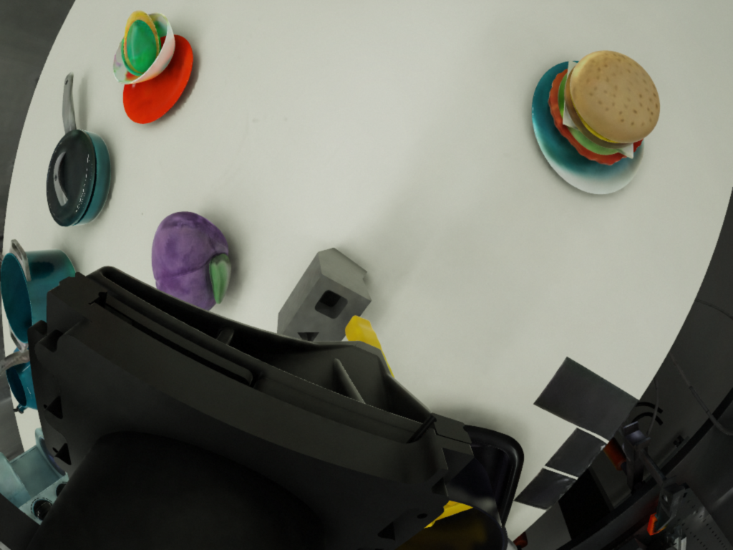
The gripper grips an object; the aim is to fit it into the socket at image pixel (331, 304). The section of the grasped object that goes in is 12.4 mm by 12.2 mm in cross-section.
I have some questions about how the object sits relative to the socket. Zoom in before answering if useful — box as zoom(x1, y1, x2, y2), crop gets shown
zoom(300, 240, 420, 360)
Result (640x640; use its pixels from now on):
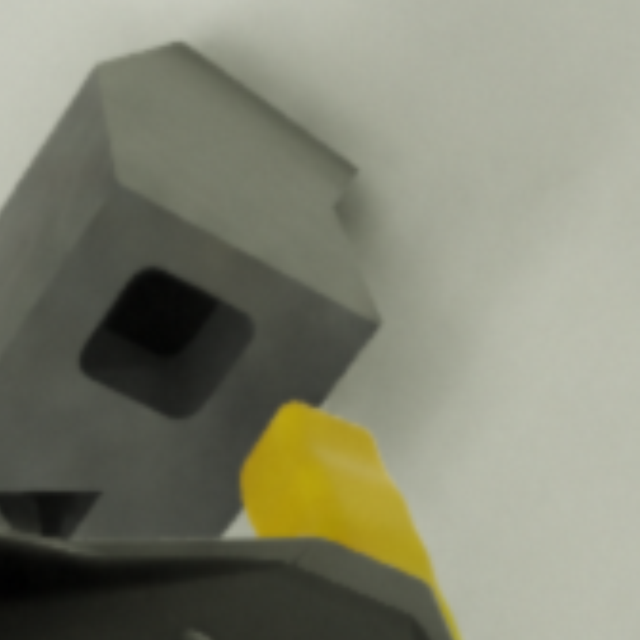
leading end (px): [303, 445]
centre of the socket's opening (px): [166, 345]
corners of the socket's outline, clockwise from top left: [143, 258], [264, 322], [188, 427], [68, 368]
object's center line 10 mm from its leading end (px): [321, 497]
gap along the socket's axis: 13.5 mm
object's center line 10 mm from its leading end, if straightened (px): [319, 497]
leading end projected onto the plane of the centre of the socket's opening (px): [283, 382]
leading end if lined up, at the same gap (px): [179, 408]
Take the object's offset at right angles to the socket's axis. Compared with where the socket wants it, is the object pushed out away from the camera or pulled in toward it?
Pushed out
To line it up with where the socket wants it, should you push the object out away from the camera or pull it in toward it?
Pull in
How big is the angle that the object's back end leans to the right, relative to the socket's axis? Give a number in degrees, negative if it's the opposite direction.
1
